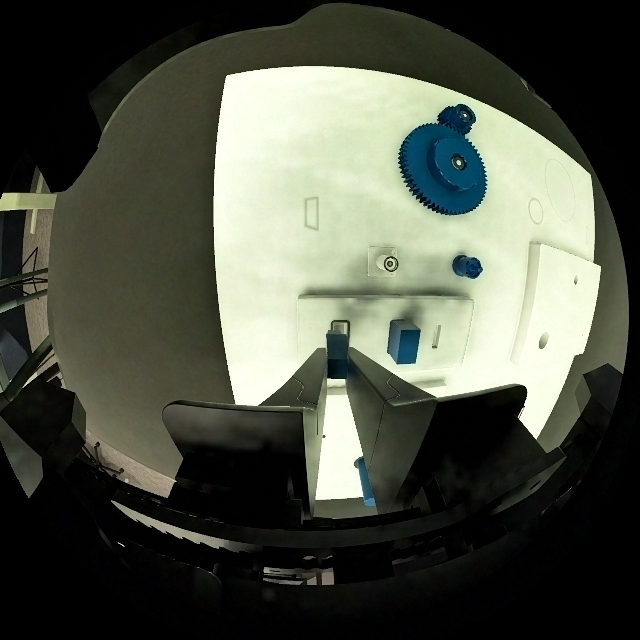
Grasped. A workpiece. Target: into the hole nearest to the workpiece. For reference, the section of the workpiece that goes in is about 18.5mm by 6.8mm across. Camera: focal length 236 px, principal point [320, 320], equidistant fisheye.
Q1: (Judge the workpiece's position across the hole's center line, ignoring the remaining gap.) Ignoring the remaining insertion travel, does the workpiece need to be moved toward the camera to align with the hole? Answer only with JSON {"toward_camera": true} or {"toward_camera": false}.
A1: {"toward_camera": false}

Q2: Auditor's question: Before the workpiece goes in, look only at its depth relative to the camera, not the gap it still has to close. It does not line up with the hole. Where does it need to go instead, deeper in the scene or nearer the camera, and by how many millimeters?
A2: Deeper in the scene, 2.9 mm

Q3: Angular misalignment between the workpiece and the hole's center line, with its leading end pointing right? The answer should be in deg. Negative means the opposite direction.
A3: 0

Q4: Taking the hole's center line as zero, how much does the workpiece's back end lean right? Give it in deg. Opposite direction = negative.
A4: 0

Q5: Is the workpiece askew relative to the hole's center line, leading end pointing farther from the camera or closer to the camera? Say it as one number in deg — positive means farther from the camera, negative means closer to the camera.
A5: 2
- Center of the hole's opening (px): [340, 338]
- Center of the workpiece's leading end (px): [332, 346]
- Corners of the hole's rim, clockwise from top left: [334, 323], [347, 323], [345, 353], [333, 353]
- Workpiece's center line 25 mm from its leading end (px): [337, 368]
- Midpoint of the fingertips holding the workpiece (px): [332, 357]
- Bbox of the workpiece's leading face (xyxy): [325, 329, 340, 362]
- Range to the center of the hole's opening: 13.9 cm
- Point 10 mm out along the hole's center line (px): [342, 345]
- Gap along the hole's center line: 14.7 mm
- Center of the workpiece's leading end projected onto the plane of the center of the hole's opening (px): [330, 336]
